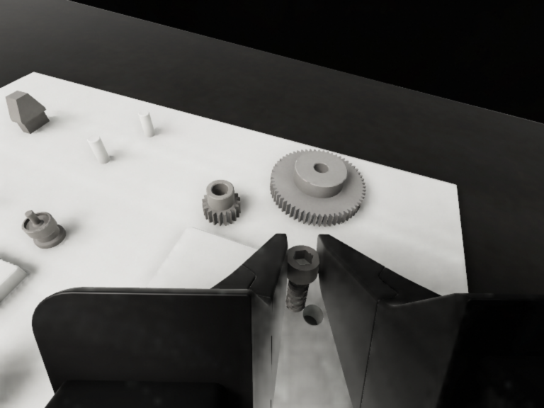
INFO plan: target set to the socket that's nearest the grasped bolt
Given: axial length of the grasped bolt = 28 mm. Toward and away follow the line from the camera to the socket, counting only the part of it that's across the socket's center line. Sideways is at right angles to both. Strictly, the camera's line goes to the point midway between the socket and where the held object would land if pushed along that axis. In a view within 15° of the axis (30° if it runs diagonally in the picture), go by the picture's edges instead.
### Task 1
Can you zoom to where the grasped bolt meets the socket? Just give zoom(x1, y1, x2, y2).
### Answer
zoom(240, 240, 340, 340)
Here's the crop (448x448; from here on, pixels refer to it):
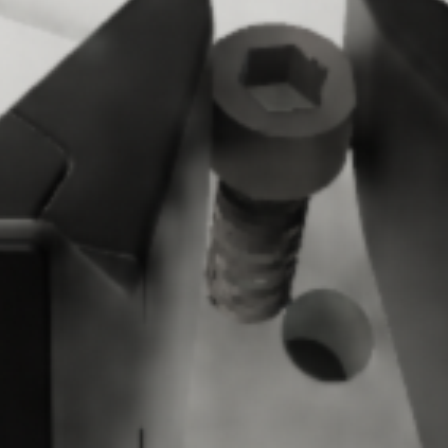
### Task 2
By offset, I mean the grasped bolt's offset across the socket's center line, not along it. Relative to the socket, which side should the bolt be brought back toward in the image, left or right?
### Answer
Right
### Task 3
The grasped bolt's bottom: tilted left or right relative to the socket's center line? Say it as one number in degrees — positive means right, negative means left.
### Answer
6
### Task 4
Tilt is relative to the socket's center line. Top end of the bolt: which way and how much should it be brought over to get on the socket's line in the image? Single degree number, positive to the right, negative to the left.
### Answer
6°
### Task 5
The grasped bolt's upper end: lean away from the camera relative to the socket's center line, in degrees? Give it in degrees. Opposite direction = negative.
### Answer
11
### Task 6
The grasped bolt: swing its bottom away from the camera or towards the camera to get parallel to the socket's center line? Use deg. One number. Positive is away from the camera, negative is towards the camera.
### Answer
11
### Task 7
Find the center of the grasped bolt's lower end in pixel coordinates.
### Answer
(247, 284)
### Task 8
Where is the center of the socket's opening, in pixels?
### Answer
(328, 334)
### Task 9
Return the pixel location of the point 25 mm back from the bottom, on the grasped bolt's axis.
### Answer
(277, 103)
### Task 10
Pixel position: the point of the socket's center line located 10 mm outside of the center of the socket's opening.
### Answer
(346, 295)
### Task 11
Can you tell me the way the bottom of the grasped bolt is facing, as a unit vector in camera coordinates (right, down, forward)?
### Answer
[-0.05, 0.80, 0.59]
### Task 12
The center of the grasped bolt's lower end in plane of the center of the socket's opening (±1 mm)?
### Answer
no
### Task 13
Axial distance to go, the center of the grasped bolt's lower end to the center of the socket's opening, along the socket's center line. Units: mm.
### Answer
9 mm
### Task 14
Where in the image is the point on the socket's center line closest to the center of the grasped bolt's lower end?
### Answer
(345, 298)
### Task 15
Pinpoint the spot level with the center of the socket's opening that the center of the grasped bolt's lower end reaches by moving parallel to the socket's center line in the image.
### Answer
(235, 321)
